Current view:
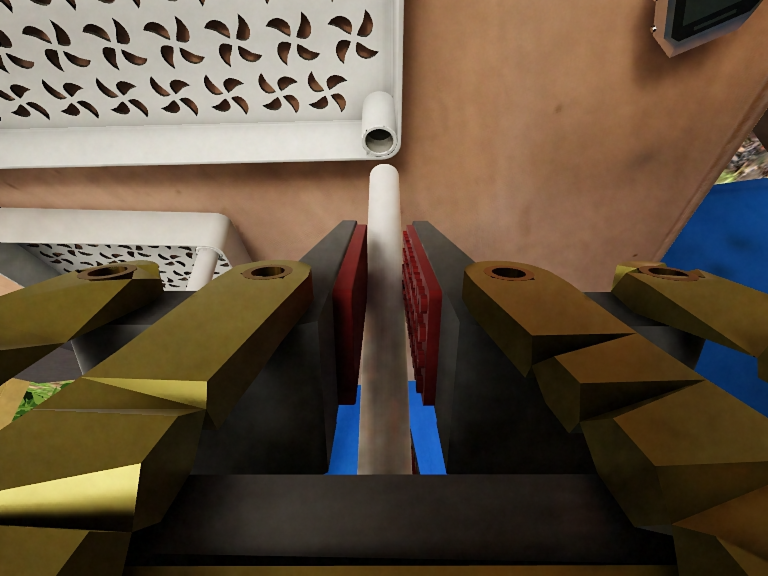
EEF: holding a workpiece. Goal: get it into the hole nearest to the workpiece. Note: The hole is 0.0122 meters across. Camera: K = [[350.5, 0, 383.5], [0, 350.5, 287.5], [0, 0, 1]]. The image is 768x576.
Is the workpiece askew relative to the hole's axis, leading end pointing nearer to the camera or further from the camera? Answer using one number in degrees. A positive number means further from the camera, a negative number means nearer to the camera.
9
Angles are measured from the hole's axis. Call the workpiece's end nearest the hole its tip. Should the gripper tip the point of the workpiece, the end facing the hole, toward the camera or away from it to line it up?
Toward the camera
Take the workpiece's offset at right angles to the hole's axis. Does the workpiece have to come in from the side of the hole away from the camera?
Yes
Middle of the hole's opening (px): [379, 141]
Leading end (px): [384, 176]
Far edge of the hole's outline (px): [379, 153]
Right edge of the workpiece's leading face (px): [398, 176]
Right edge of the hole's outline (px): [393, 141]
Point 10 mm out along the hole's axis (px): [379, 157]
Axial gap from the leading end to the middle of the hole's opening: 19 mm
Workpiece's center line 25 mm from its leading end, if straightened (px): [384, 222]
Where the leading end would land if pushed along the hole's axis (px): [384, 146]
